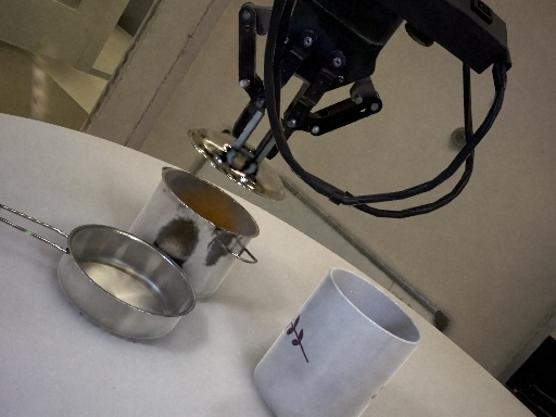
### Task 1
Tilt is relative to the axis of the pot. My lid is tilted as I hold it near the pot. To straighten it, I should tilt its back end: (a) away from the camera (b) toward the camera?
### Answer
a
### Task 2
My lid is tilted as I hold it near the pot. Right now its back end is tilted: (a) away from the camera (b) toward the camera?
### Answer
b
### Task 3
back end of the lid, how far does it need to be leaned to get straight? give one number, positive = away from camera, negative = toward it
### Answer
+2°
